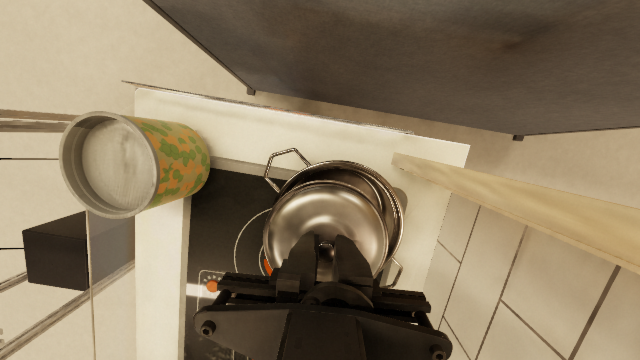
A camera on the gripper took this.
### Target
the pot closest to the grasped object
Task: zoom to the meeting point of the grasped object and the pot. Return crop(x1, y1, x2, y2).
crop(190, 90, 440, 340)
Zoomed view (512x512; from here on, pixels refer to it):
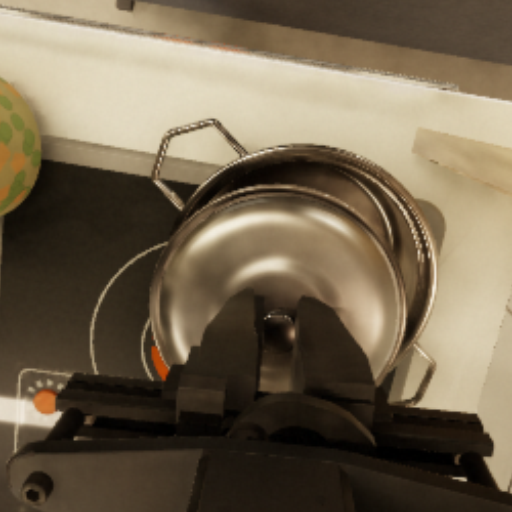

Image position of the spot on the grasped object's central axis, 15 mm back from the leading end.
(277, 330)

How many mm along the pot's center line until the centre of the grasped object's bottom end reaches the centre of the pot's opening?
6 mm

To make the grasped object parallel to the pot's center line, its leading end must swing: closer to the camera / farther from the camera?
closer

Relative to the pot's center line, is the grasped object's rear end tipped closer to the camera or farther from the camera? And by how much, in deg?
closer, 4 degrees

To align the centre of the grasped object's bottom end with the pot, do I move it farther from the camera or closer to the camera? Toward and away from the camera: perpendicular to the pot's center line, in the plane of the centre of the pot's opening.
closer

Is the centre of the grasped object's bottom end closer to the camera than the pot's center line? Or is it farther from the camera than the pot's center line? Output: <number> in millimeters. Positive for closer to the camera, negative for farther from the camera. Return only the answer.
-8

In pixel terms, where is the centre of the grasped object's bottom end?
(277, 310)

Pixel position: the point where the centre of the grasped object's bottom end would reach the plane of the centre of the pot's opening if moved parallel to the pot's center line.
(277, 303)

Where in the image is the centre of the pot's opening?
(300, 281)

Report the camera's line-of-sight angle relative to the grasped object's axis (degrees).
24 degrees
